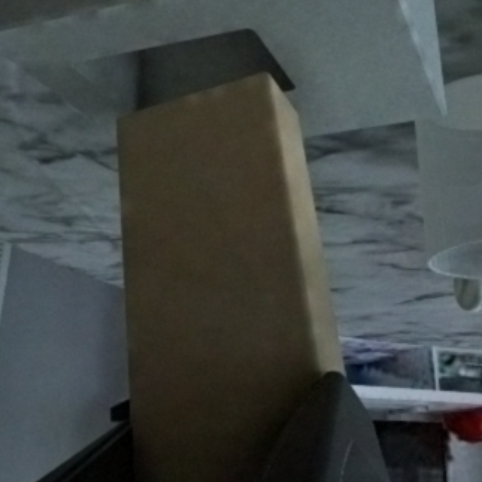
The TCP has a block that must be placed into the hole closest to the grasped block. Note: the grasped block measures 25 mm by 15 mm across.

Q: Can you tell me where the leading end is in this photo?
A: (209, 113)

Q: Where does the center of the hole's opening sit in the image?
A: (187, 77)

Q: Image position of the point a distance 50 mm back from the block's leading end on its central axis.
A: (250, 461)

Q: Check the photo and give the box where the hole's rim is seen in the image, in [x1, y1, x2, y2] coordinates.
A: [68, 27, 297, 117]

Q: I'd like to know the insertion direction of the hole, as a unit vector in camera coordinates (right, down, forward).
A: [-0.01, -0.89, 0.45]

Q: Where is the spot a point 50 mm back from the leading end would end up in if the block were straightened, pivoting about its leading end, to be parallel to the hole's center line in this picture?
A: (194, 468)

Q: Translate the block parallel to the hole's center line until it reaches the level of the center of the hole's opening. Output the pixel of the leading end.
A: (210, 83)

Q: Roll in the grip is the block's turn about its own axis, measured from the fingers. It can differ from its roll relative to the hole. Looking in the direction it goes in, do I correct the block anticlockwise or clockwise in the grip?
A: anticlockwise

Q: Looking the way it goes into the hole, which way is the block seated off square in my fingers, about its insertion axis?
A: Clockwise

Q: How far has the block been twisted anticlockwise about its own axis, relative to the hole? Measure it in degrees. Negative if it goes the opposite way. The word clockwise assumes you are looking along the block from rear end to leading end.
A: -2

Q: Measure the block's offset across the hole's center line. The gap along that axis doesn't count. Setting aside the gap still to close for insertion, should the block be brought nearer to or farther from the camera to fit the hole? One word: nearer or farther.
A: nearer

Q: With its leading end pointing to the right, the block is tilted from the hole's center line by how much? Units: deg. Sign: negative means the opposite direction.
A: -8

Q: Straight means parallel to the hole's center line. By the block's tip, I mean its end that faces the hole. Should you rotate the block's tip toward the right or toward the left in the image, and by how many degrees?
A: Toward the right, 8°

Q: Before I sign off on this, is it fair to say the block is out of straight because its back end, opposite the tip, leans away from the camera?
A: No

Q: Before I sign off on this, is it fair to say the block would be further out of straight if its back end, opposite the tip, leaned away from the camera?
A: No

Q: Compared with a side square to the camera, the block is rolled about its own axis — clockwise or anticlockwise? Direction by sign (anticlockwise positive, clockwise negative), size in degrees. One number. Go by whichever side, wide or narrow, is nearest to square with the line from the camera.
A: +20
